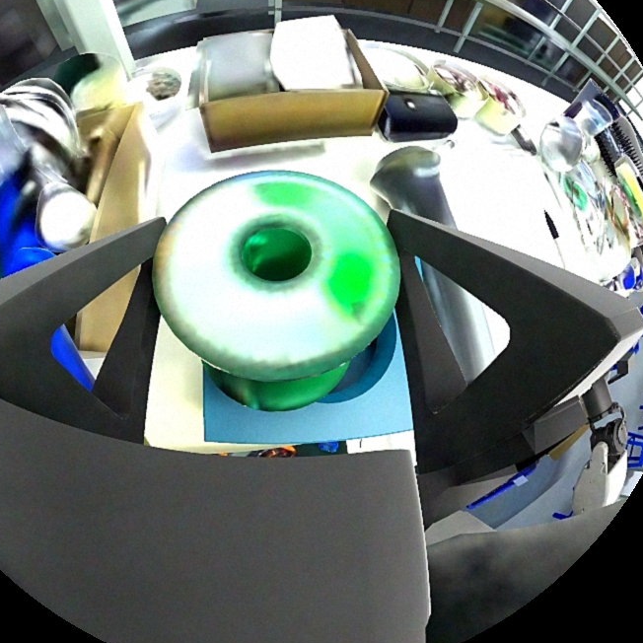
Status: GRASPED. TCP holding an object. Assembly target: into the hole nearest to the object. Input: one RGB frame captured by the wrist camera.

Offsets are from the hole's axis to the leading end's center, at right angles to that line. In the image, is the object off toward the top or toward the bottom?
Bottom
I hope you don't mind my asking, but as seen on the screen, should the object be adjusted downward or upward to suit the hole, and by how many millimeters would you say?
Upward, 0.9 mm
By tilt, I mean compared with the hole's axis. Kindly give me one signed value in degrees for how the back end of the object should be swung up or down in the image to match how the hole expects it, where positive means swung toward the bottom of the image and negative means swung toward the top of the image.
+16.1°
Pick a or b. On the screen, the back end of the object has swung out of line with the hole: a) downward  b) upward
b
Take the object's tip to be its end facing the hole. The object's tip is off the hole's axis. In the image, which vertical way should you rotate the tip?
Up
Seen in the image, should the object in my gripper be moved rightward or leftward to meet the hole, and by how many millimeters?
Rightward, 31.7 mm
